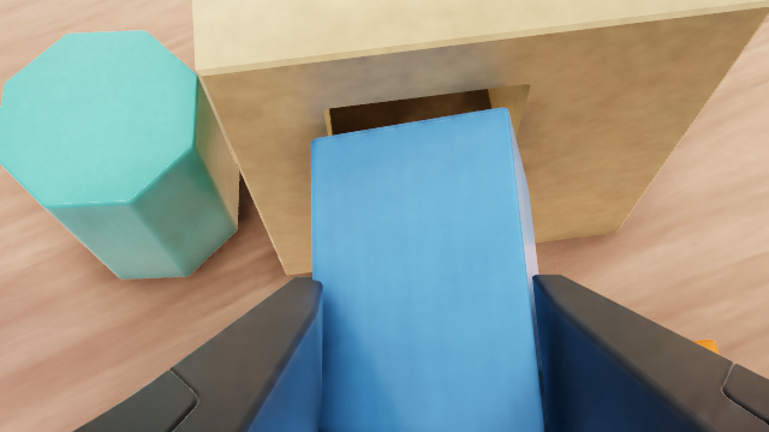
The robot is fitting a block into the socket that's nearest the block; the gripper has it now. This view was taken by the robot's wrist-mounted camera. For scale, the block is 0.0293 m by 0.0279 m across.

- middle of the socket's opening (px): [424, 146]
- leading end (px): [427, 162]
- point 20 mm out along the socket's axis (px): [445, 268]
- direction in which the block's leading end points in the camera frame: [-0.04, -0.93, 0.36]
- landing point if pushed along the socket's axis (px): [425, 148]
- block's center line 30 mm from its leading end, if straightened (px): [459, 354]

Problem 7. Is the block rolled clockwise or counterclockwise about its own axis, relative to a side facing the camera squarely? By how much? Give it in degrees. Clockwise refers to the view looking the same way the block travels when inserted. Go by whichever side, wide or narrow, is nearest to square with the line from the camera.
counterclockwise, 10 deg

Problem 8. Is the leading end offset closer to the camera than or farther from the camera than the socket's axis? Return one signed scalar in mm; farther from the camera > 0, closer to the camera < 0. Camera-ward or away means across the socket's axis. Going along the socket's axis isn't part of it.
0.6

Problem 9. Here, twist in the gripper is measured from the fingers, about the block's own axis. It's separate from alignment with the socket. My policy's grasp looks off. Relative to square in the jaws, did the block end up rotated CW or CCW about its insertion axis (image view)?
CCW

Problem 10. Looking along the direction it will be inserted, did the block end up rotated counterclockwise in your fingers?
Yes

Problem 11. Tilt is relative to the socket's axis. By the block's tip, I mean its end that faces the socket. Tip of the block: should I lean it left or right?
Left.

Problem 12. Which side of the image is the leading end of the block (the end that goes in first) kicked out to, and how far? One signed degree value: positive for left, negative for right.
-5°

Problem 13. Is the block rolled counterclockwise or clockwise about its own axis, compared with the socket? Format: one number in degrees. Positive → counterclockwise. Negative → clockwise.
14

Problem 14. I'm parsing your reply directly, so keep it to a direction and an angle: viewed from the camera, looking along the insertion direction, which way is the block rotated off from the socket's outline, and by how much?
counterclockwise 14°
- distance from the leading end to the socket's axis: 0.6 mm
